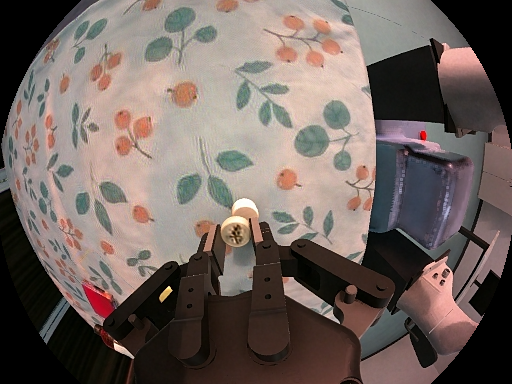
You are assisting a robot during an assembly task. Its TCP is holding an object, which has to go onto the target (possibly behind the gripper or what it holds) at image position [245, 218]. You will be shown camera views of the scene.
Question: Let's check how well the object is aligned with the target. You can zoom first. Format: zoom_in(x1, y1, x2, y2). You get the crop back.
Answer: zoom_in(180, 170, 280, 270)
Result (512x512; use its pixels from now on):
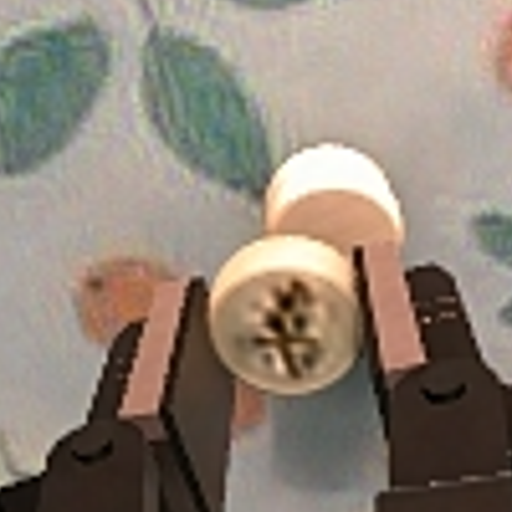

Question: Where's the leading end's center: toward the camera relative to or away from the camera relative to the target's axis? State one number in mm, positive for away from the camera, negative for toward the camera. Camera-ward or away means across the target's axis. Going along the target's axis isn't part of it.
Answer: 1.3

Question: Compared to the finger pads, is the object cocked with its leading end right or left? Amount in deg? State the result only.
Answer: 1 deg right

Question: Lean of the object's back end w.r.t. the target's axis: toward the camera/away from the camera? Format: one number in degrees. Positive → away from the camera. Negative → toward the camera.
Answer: -2
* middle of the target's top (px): (334, 246)
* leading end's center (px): (289, 301)
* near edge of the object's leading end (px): (287, 232)
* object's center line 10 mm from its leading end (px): (288, 333)
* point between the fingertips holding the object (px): (290, 337)
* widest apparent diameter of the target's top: 136 px
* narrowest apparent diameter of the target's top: 120 px
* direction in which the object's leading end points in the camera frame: [-0.08, -0.29, 0.95]
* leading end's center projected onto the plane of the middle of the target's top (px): (290, 254)
